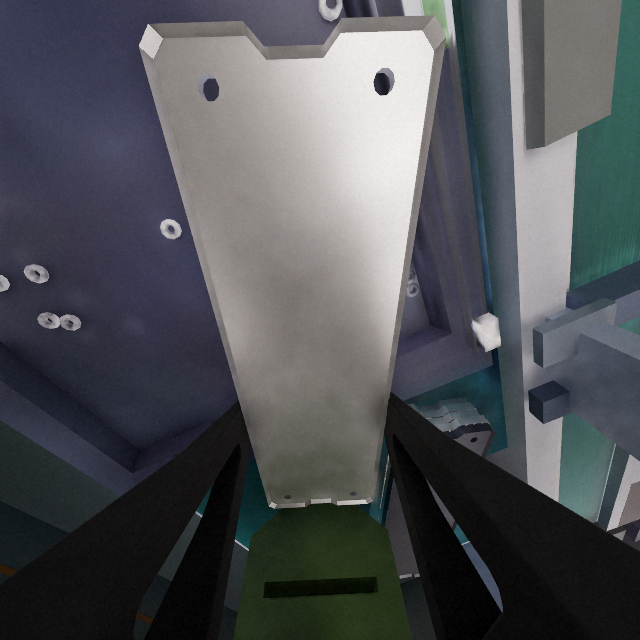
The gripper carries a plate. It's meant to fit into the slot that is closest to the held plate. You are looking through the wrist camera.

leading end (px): (321, 501)
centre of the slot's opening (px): (320, 587)
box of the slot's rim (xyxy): [262, 576, 379, 598]
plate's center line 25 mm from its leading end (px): (319, 474)
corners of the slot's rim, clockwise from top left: (264, 582), (376, 576), (379, 592), (262, 598)
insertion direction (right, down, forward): [0.03, 0.89, 0.46]
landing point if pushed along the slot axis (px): (322, 525)
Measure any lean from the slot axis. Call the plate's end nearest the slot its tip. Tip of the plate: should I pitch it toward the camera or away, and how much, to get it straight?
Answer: Toward, 4°
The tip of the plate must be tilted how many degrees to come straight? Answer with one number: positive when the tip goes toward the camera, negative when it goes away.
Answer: +4°
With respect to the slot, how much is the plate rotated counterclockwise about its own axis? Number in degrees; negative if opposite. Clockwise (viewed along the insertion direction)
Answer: 0
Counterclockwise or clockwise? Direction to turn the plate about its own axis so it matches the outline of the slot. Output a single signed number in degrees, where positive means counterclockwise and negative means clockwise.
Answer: 0
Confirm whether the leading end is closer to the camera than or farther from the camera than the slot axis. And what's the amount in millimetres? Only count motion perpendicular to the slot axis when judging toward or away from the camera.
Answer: 24.1 mm farther
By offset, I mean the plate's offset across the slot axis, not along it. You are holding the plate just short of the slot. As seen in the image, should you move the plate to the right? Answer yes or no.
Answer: No
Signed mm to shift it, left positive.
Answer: 2.3 mm
